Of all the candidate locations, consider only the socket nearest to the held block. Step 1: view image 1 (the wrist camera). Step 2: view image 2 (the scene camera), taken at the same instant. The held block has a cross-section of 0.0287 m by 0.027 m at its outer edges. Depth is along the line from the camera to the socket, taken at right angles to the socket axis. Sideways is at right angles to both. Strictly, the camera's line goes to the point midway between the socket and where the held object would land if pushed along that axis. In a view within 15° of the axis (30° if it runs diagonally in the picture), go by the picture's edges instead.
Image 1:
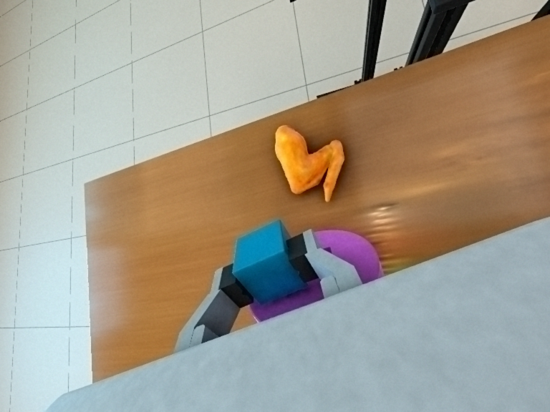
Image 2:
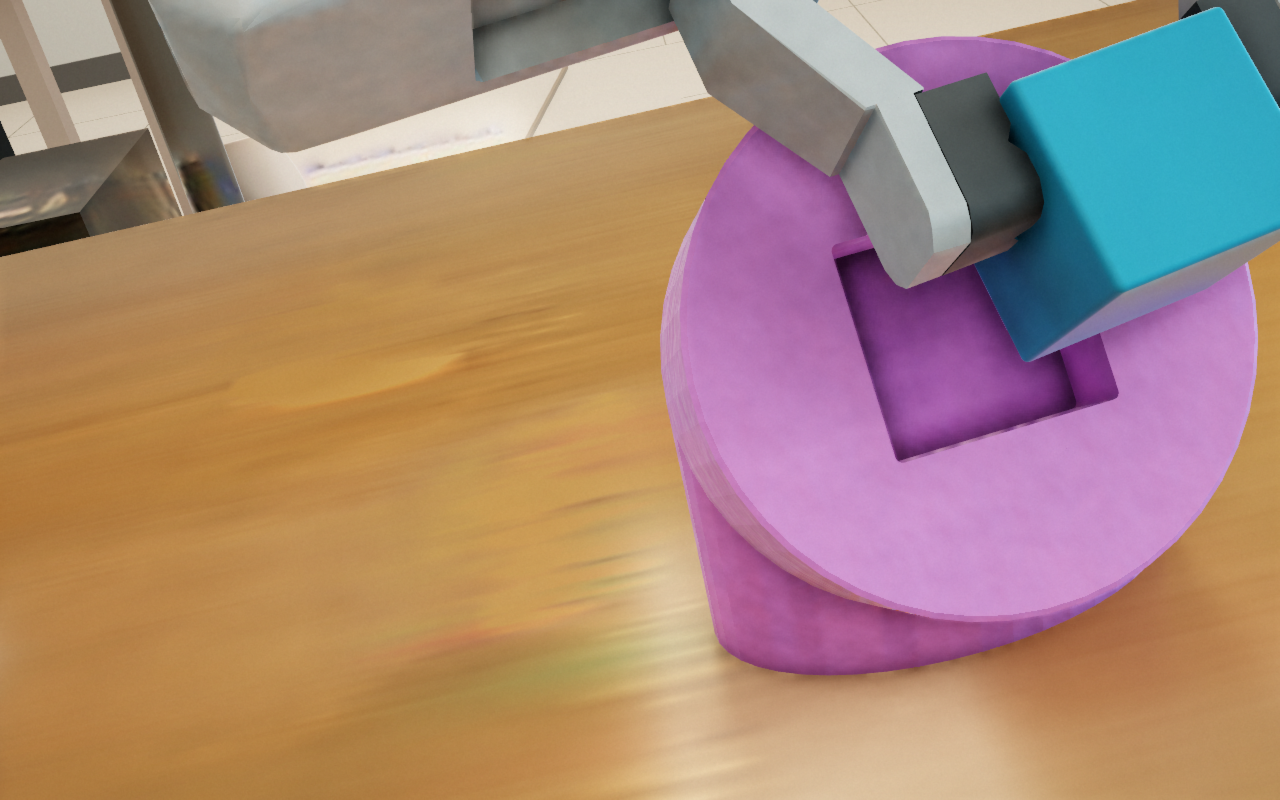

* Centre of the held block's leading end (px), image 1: (282, 277)
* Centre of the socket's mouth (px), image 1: (307, 269)
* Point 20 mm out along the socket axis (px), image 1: (295, 242)
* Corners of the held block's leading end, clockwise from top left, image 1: (260, 269), (300, 252), (309, 286), (260, 306)
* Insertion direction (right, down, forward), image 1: [0.41, 0.85, 0.35]
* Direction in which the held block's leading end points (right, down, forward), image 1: [0.46, 0.76, 0.46]
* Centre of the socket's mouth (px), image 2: (975, 321)
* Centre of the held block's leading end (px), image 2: (1069, 236)
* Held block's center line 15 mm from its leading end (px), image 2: (1119, 191)
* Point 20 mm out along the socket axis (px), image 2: (1031, 295)
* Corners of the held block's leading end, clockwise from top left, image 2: (931, 184), (1114, 115), (1208, 289), (1022, 365)
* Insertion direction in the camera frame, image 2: [-0.08, 0.10, 0.99]
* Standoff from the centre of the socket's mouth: 5.0 mm
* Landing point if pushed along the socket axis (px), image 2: (1054, 244)
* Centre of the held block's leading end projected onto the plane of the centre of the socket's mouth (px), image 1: (285, 283)

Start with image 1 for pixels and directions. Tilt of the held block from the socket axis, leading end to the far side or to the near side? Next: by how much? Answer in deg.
7 degrees to the far side

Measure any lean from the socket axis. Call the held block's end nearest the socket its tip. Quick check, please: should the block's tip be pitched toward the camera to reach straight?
Yes

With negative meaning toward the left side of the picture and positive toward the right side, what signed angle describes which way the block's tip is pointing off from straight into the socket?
+6°

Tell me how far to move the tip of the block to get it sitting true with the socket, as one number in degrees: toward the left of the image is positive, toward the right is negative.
6°

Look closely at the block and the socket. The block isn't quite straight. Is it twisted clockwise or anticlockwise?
anticlockwise

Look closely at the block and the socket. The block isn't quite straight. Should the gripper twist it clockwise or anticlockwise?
clockwise

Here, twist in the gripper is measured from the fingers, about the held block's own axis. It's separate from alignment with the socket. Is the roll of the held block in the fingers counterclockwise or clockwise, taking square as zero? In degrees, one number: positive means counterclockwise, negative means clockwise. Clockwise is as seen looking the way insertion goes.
1

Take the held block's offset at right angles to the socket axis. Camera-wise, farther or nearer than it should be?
Nearer

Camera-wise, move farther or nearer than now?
Farther

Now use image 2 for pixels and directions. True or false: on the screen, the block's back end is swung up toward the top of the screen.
True

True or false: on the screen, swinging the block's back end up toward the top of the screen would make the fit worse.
True
